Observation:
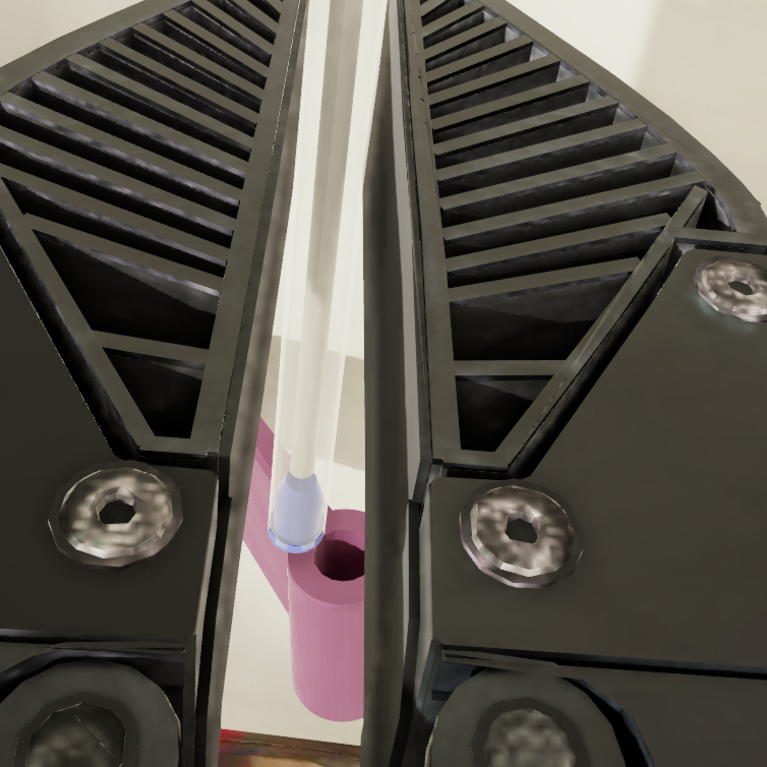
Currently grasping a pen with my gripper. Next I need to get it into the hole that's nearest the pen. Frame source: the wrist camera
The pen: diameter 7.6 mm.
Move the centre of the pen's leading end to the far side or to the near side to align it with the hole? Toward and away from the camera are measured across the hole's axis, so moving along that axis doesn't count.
far side
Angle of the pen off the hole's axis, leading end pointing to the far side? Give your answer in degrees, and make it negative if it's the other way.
+0.5
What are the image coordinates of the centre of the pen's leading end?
(295, 533)
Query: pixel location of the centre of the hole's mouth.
(344, 554)
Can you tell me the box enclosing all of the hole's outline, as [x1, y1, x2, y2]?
[313, 529, 374, 580]
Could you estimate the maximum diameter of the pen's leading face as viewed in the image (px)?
57
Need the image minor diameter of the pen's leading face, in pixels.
47
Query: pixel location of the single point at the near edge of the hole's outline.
(344, 581)
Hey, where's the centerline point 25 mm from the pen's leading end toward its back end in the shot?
(308, 402)
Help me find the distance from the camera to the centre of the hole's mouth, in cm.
17.2 cm
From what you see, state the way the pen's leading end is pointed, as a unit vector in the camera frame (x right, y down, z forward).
[-0.12, 0.83, 0.55]
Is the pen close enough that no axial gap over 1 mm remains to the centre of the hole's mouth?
no
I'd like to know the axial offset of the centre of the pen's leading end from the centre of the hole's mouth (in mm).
14
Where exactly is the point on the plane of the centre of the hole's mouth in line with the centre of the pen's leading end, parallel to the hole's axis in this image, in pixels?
(298, 596)
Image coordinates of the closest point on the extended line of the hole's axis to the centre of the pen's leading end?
(344, 492)
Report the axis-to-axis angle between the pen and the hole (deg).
4.8
